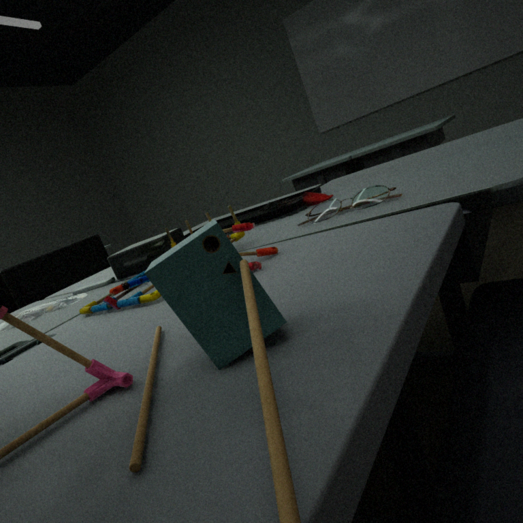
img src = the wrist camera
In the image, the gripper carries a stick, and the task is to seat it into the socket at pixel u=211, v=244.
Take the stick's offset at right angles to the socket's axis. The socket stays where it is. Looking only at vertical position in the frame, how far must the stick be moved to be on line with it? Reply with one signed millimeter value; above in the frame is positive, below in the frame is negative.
+9.5 mm
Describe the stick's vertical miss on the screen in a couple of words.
Too far down
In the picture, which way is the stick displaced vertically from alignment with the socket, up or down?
Down
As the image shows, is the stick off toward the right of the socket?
Yes
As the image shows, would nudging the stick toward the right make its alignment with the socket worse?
Yes
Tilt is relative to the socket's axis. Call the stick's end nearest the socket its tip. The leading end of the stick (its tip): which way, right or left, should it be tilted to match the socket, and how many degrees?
Left, 2°
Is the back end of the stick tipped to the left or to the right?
left
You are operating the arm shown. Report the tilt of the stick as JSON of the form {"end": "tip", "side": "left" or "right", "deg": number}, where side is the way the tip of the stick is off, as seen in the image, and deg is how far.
{"end": "tip", "side": "right", "deg": 2}
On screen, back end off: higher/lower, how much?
Lower, 16°
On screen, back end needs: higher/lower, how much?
Higher, 16°
